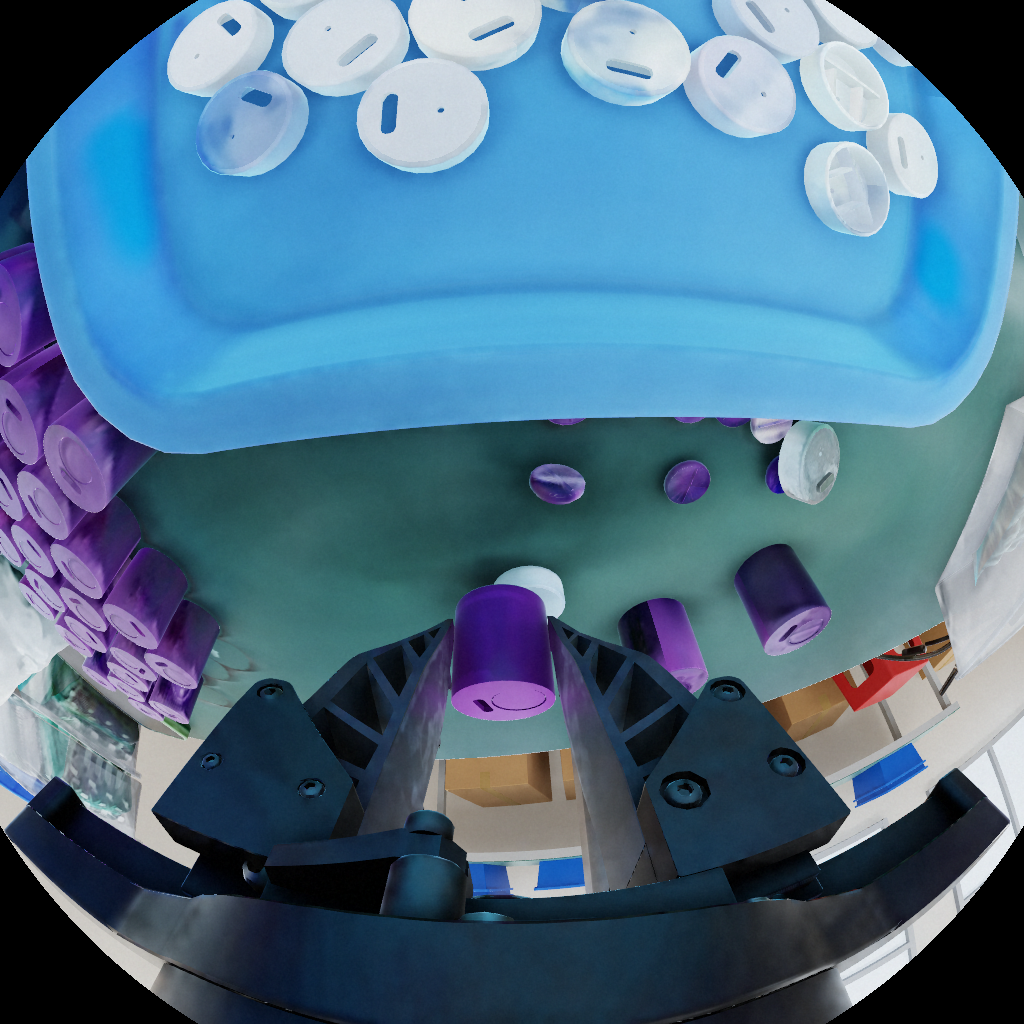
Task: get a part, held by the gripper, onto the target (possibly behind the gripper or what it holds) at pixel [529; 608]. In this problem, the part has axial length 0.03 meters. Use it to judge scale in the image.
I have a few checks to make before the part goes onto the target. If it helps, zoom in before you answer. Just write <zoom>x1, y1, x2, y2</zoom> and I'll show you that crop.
<zoom>410, 520, 620, 730</zoom>
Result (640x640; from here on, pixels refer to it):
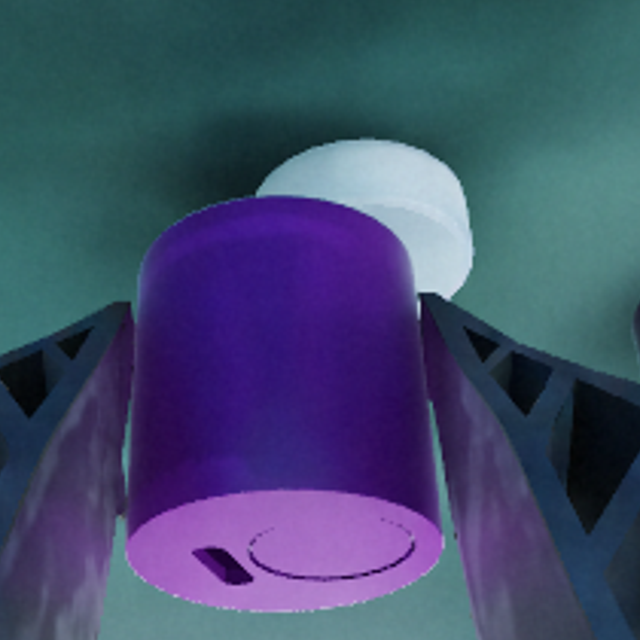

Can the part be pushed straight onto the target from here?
No. Move the part 0.88 cm to the right and 0.30 cm away from the viewer. Then slide it straight on.
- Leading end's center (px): (276, 280)
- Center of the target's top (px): (363, 269)
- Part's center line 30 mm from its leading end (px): (285, 557)
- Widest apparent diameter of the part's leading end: 274 px
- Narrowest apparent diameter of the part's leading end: 159 px
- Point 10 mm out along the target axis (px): (369, 349)
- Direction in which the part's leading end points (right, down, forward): [-0.04, -0.65, 0.76]
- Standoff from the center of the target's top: 0.31 cm
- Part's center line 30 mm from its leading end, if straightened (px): (282, 553)
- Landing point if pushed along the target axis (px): (275, 256)
